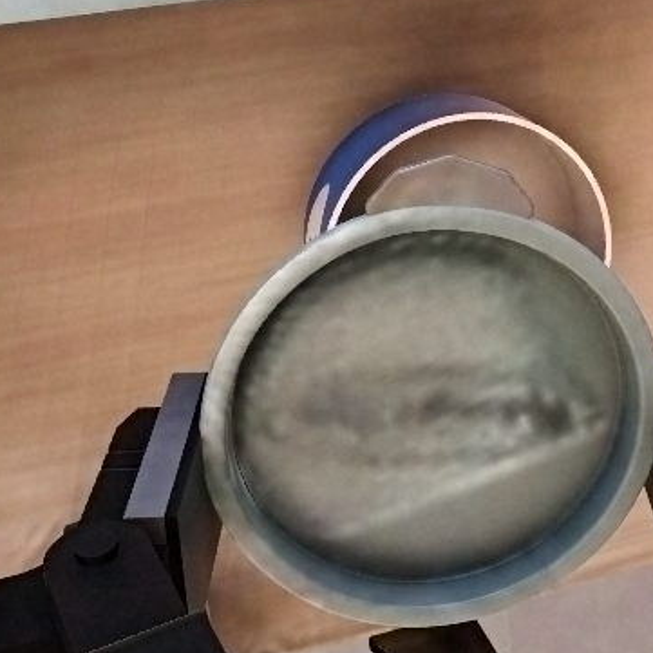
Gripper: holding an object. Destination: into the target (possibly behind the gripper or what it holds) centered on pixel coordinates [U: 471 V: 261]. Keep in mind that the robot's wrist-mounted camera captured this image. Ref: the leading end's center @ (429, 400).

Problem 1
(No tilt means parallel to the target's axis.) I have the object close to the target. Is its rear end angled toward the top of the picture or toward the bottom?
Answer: Bottom
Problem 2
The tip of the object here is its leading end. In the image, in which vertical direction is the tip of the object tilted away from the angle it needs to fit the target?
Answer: Up
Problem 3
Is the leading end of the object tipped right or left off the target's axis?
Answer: right
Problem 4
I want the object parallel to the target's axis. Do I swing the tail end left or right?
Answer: right
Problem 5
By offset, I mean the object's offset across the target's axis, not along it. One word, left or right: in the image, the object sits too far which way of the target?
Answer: left
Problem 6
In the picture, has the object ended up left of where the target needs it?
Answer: Yes
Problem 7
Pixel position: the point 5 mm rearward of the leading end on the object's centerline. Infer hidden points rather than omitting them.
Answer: (433, 416)
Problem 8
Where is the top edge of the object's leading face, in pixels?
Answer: (431, 217)
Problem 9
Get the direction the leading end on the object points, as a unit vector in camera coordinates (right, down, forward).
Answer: [-0.12, -0.28, 0.95]
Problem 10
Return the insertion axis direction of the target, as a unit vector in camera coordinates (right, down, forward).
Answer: [-0.24, -0.22, 0.95]
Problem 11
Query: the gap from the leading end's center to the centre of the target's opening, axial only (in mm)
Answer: 63.9 mm
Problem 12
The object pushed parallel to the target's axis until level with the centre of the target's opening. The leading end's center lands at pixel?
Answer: (346, 265)
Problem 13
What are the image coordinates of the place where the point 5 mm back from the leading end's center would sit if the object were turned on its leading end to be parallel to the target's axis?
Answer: (438, 414)
